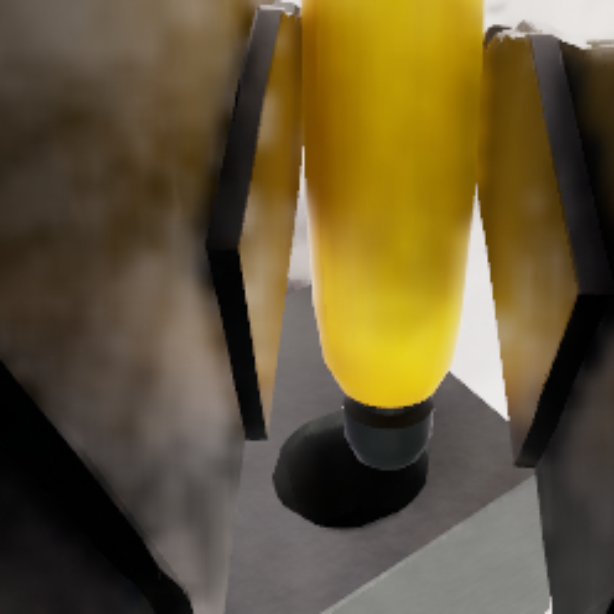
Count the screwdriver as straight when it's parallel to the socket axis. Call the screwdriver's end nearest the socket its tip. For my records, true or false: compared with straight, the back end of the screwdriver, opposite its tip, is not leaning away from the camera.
False
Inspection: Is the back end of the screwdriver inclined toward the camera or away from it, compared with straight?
The back end is inclined 7° away from the camera.
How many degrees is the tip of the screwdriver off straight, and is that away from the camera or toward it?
7°, toward the camera
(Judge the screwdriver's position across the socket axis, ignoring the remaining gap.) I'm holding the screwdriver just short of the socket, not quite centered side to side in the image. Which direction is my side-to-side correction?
Leftward.
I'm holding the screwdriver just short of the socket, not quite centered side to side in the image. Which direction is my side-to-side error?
Rightward.
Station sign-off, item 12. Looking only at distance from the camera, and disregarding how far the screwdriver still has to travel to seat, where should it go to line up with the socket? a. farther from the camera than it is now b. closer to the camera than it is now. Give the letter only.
a
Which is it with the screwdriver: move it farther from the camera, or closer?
Move it farther from the camera, 4.4 mm.
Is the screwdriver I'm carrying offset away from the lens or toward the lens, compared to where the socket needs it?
It's offset toward the lens.
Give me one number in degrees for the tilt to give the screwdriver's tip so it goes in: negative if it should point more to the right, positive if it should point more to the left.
-7°
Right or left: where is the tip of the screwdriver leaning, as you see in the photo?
left
